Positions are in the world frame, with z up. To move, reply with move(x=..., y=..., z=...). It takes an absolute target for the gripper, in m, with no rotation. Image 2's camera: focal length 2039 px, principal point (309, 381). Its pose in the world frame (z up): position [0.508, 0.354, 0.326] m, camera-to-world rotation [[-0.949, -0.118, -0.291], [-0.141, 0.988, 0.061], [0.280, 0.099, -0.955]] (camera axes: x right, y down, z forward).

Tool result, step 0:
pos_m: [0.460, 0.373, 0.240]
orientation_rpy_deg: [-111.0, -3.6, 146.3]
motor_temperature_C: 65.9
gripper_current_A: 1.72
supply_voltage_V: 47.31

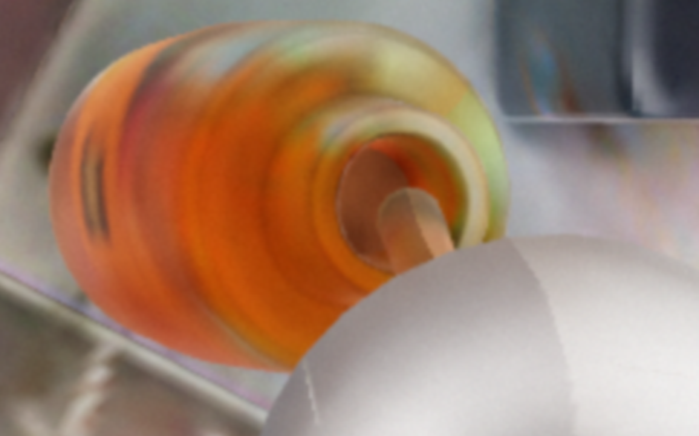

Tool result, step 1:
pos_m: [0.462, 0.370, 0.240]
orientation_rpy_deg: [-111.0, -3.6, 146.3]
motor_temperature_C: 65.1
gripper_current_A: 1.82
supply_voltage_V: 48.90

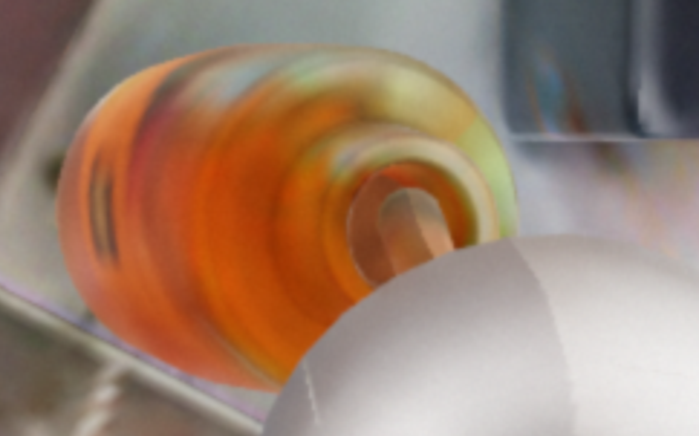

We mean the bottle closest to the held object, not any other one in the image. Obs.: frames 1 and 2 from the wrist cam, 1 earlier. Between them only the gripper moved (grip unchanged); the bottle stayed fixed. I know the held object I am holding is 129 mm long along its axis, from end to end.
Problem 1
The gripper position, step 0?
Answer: [0.460, 0.373, 0.240]

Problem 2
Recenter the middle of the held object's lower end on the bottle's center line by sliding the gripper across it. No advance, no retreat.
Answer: move(x=0.459, y=0.371, z=0.240)
